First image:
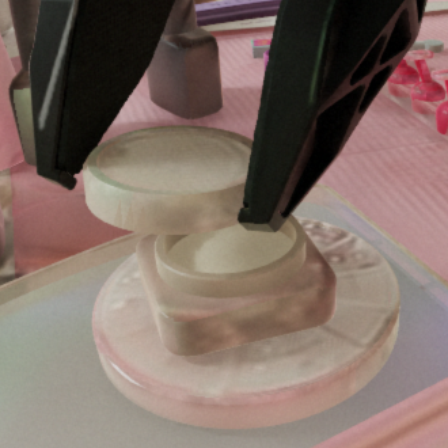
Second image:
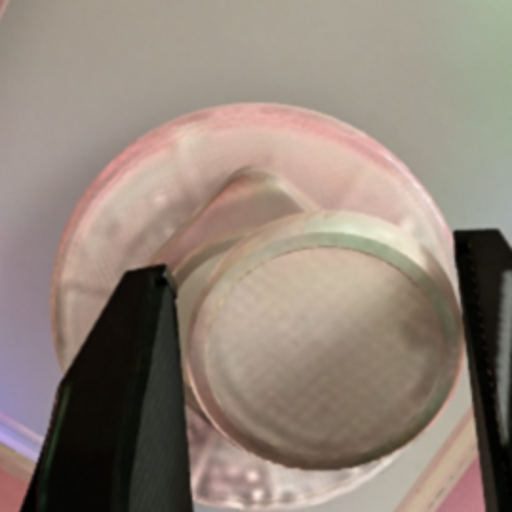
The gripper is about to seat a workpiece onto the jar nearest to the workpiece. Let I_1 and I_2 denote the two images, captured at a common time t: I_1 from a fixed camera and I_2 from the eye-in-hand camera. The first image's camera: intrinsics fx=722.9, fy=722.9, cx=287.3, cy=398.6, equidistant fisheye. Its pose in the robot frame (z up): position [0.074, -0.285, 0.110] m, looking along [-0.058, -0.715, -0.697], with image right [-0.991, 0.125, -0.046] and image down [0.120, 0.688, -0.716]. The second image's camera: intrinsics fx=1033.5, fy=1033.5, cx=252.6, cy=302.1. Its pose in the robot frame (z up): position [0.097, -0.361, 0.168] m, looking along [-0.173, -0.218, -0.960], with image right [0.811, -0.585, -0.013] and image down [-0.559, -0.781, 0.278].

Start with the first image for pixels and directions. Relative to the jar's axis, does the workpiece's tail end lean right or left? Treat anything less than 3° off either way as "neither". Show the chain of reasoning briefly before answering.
Leading end at [177, 191]
10 mm back along its center line: [176, 137]
If it were straight, that would be at [169, 137]
The difference has a component of 7.0 px right
At about 6.18 px/mm, that's 7.0 / 6.18 = 1.1 mm
Its tail end leans asin(1.1 / 10) = 6° that way, so its leading end points left
So: Right
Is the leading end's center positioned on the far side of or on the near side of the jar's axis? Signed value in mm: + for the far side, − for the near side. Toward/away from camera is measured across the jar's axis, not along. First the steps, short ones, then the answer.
The first image: leading end at [177, 191], jar at [228, 237]
The second image: leading end at [325, 334], jar at [257, 329]
Let g be the gap along the axis, d the offset away from the first image's camera, and s the offset to the right in the first image
s ≈ -7.7 mm
In the first image it looks 8.9 mm out along the axis: 0.86 g + 0.51 d + 0.02 s = 8.9
In the second image it looks 7.9 mm across the axis (right is positive): 0.63 d - 0.78 s = 7.9
Solving: g = 8.7 mm, d = 3.0 mm
So: 3.0
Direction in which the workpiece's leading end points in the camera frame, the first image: [-0.07, 0.73, 0.68]
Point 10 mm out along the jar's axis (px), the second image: [256, 355]
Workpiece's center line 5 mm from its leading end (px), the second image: [323, 351]
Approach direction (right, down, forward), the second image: [0.01, -0.28, 0.96]
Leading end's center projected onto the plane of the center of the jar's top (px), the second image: [321, 313]
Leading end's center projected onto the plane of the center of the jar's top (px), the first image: [183, 234]
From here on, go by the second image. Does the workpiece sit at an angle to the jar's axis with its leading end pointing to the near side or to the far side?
Near side
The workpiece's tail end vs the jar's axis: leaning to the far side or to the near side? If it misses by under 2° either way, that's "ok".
Far side
